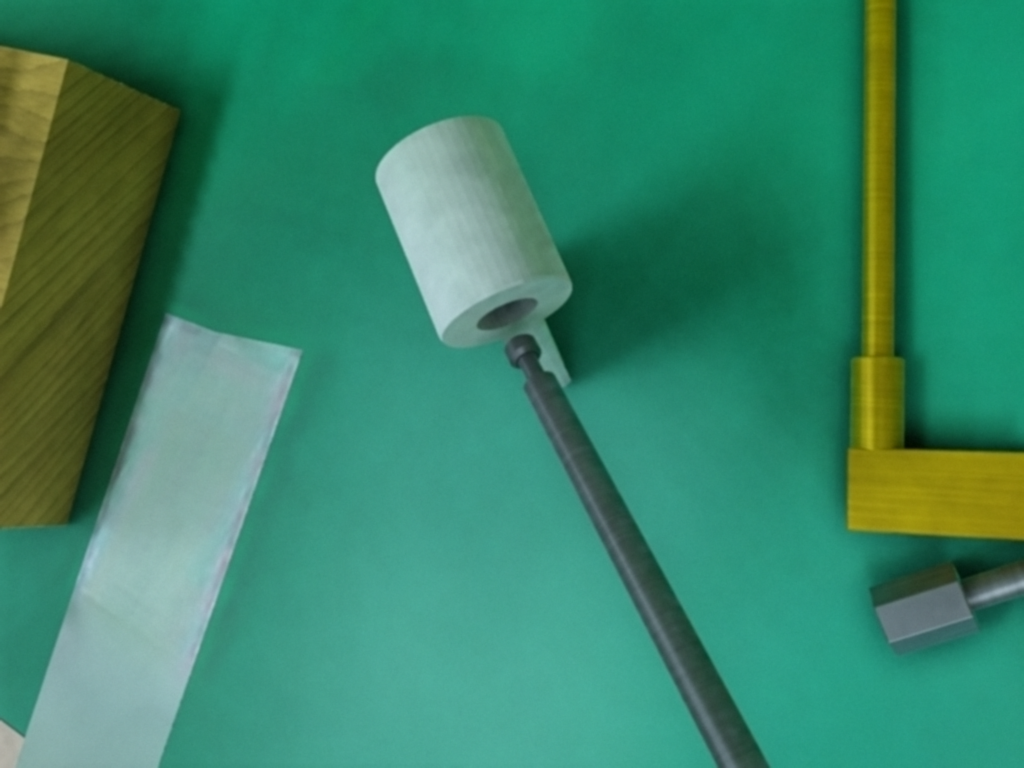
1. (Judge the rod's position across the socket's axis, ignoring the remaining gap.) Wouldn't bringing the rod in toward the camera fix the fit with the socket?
Yes
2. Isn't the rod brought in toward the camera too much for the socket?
No
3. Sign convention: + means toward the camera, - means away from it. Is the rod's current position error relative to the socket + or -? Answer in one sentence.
The error is -.
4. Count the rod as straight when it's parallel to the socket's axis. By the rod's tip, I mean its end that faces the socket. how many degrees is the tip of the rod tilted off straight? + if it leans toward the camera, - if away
-24°
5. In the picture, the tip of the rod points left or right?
left
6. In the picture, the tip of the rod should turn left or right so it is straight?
right
